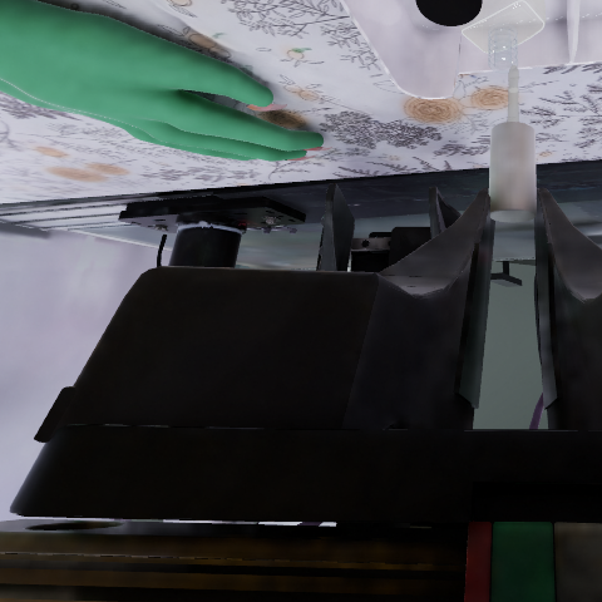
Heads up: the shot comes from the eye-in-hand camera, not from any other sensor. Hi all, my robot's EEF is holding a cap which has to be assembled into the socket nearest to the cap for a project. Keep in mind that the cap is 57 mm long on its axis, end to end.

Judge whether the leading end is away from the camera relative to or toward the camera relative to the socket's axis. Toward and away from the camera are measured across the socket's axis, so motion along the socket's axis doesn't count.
toward
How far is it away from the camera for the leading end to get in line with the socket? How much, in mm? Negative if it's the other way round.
3.0
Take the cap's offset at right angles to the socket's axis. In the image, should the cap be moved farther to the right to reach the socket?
No
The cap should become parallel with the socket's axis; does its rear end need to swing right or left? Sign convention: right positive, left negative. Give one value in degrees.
2
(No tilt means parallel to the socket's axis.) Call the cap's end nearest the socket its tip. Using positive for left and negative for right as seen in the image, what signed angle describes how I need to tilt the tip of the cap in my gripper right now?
2°
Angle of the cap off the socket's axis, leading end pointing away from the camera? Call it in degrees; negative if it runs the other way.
1
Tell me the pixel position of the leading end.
[513, 66]
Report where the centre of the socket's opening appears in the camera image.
[503, 65]
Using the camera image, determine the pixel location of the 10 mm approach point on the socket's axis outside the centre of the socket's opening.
[503, 88]
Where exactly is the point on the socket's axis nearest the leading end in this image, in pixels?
[503, 71]
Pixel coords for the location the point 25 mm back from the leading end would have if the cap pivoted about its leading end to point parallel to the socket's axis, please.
[515, 127]
